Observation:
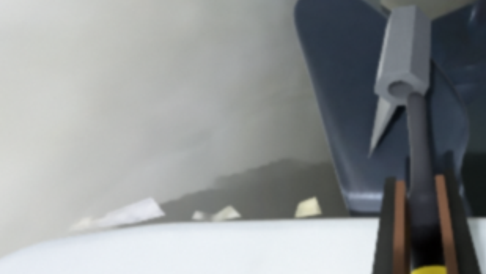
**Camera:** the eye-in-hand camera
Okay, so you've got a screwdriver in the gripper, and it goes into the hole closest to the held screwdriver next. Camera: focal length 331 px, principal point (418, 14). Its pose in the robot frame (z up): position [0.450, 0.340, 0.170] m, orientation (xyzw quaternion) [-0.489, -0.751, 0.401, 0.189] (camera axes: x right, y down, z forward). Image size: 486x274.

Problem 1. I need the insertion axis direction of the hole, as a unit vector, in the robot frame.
[-0.91, -0.41, 0.00]
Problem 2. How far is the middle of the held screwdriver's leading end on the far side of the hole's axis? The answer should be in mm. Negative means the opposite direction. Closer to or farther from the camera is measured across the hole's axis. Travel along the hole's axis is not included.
1.1
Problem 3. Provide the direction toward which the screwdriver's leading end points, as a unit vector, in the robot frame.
[-0.86, -0.52, 0.02]
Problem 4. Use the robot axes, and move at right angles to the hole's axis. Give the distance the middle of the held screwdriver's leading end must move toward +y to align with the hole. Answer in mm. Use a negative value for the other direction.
-6.0
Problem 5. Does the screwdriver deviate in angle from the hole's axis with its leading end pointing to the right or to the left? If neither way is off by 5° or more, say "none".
Left
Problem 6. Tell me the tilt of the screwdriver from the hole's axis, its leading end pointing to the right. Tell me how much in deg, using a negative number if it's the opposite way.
-7
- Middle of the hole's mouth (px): (401, 89)
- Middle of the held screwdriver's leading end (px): (415, 94)
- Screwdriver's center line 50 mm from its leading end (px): (424, 206)
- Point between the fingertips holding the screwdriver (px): (422, 193)
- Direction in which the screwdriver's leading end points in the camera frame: [-0.07, -0.62, 0.78]
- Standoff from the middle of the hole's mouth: 1.1 mm
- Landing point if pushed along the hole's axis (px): (415, 92)
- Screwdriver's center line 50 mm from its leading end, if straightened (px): (407, 205)
